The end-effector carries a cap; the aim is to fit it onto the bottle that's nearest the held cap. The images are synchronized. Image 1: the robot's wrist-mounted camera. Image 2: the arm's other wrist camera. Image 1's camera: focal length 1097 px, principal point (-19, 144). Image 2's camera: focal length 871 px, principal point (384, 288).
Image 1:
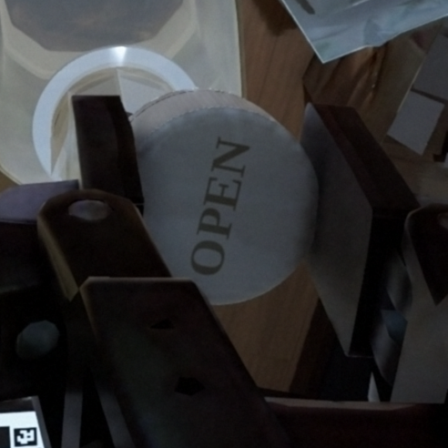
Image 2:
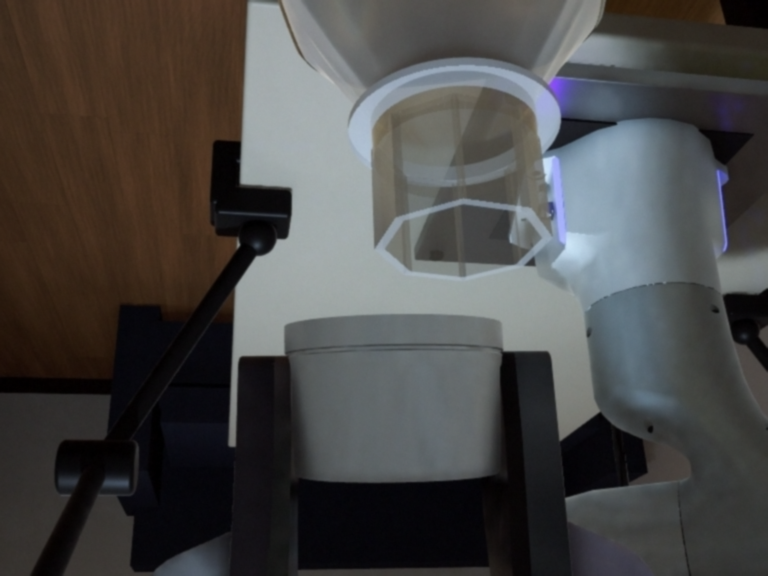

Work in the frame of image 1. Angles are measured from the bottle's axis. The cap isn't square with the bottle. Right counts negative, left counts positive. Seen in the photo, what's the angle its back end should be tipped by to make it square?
4.8°
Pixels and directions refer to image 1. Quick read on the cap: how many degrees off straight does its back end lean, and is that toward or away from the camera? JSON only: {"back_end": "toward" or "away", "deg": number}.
{"back_end": "toward", "deg": 15.1}
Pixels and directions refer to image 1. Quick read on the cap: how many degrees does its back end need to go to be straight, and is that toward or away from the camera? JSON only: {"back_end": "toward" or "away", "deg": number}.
{"back_end": "away", "deg": 15.1}
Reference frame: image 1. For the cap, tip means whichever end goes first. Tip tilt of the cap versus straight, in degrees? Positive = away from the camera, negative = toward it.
+15.1°
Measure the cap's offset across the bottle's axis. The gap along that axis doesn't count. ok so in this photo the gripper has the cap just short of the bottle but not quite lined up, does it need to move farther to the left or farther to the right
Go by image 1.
farther to the left
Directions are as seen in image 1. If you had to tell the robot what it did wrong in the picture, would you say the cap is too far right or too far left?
I'd say it's too far right.
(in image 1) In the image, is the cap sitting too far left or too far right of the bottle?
Right
